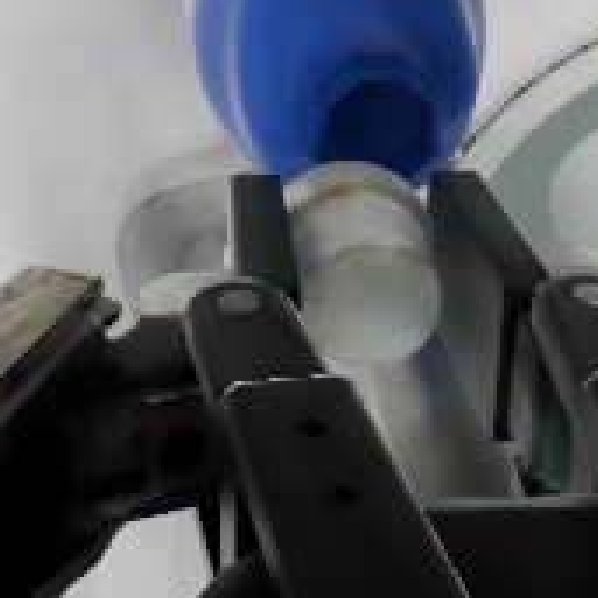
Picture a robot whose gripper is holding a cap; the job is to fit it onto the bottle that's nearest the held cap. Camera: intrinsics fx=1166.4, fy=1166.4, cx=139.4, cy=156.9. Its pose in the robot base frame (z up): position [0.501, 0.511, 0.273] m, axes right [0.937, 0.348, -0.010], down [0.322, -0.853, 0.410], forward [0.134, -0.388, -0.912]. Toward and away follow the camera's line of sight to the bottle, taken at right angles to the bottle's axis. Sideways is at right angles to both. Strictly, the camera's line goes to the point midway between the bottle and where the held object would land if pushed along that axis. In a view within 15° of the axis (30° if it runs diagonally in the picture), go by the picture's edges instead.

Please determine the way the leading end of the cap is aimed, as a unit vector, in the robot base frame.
[0.04, -0.07, -1.00]

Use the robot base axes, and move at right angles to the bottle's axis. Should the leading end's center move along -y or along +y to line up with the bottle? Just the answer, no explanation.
+y

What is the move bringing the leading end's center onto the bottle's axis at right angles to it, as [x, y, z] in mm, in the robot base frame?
[-1.2, 16.4, 0.0]

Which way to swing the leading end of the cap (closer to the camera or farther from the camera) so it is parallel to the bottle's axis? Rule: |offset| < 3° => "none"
Closer

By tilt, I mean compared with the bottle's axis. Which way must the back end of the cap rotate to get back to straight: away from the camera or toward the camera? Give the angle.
Away from the camera, 4°

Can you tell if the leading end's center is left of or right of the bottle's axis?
Left

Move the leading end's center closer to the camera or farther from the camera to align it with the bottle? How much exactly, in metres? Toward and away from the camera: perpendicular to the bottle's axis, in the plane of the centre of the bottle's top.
Closer, 0.0128 m

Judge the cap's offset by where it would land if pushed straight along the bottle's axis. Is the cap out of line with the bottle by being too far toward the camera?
No

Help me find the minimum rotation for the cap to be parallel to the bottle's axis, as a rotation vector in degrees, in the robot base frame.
[4, 2, 0]
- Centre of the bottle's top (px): (379, 130)
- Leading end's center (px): (344, 235)
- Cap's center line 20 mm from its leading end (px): (365, 294)
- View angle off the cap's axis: 25°
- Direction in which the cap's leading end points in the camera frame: [0.02, -0.34, 0.94]
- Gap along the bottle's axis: 0.0034 m
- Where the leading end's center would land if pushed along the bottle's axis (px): (341, 225)
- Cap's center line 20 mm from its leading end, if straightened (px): (366, 304)
